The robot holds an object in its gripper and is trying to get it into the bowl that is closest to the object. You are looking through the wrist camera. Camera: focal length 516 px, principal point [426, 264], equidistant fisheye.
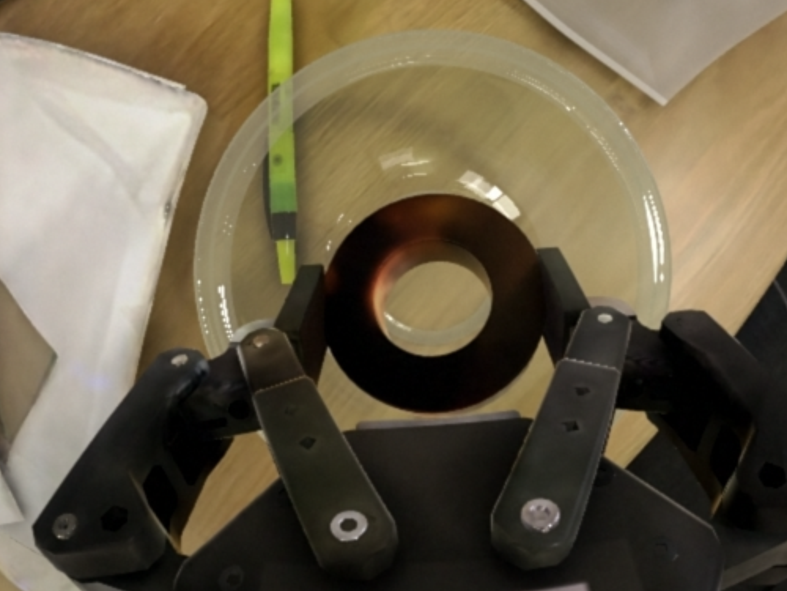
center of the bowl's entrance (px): [442, 272]
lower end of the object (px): [438, 313]
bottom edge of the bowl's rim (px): [441, 484]
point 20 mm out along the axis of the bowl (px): [445, 273]
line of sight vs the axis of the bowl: 3°

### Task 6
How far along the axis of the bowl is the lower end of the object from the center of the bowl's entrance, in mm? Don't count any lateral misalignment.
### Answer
Hard to tell from nearly end-on: roughly 5 to 24 mm. A look from the side would settle it.
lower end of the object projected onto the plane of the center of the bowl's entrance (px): [436, 309]

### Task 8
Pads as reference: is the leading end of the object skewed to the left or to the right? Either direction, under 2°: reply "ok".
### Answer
right

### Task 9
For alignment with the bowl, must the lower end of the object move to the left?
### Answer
no

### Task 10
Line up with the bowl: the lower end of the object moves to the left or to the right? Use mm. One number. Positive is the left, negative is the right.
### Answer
-1.9

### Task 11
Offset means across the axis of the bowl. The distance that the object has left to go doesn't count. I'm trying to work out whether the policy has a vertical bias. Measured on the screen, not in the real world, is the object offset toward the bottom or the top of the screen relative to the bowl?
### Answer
Bottom

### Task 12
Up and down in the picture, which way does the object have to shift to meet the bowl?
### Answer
Up

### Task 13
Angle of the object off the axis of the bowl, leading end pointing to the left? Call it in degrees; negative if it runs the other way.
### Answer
-8

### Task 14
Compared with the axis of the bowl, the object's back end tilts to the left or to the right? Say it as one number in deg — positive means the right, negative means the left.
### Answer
-8

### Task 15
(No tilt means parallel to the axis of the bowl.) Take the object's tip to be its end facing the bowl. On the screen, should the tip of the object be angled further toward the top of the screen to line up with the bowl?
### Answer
Yes

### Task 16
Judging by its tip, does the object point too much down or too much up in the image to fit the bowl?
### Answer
down
